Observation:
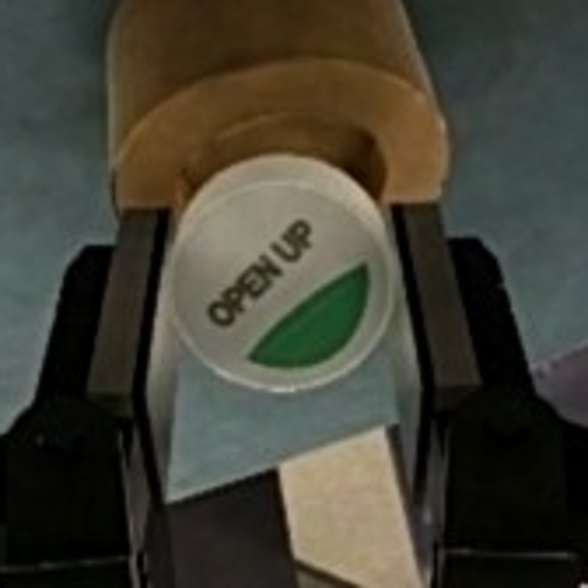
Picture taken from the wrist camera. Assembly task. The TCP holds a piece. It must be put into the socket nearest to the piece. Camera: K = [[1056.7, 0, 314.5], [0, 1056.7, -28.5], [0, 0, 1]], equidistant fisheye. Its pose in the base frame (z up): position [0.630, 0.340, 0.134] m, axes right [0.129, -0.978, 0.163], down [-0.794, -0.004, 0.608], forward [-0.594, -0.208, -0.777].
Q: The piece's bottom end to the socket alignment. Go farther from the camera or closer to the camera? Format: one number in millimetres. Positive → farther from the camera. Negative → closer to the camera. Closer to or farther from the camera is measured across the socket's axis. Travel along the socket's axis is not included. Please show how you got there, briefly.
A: Leading end at (282, 258), socket at (283, 187)
Gap along the axis ≈ 12.0 mm
Pushed straight in, it lands at (270, 195)
Its miss has a component of 6.3 px farther from the camera
Scale that way ≈ 4.22 px/mm
Offset = 6.3 / 4.22 = 1.5 mm
Answer: -1.5
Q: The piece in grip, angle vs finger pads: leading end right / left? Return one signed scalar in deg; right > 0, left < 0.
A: 1
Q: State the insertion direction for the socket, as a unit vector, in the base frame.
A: [0.00, 0.00, -1.00]
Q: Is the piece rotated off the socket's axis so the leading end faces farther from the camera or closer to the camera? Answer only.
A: farther
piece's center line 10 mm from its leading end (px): (281, 280)
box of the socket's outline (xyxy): [177, 112, 388, 251]
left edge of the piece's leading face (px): (177, 274)
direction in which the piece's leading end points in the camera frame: [-0.02, -0.03, 1.00]
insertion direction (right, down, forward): [-0.16, -0.61, 0.78]
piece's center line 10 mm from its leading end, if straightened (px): (292, 315)
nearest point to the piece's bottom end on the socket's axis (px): (295, 249)
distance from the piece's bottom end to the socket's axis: 2.6 mm
